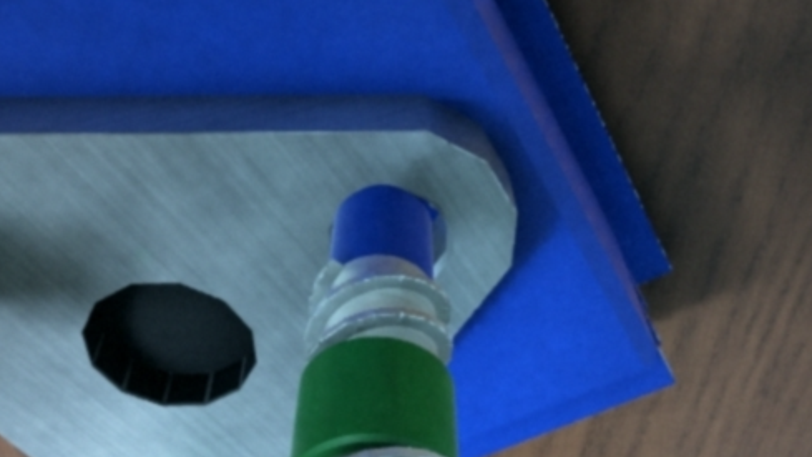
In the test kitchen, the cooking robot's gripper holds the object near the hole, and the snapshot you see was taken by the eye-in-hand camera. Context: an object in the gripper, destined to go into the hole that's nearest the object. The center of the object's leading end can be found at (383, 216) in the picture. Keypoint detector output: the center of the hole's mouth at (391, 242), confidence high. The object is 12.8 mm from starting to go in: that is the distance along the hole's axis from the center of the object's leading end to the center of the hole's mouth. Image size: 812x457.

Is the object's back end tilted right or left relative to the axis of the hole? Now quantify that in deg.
left, 1°
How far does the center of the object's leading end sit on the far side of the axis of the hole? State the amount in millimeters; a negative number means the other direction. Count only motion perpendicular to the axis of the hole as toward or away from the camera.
-14
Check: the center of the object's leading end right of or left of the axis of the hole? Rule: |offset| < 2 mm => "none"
none
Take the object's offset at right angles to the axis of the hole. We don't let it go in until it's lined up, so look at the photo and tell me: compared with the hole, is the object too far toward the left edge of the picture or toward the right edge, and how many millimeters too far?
Toward the left edge, 1 mm
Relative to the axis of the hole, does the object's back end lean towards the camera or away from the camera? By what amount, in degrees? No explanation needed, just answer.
away, 1°
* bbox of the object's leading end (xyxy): [339, 179, 426, 251]
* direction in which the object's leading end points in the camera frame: [-0.01, -0.65, 0.76]
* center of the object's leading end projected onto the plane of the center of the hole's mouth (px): (382, 175)
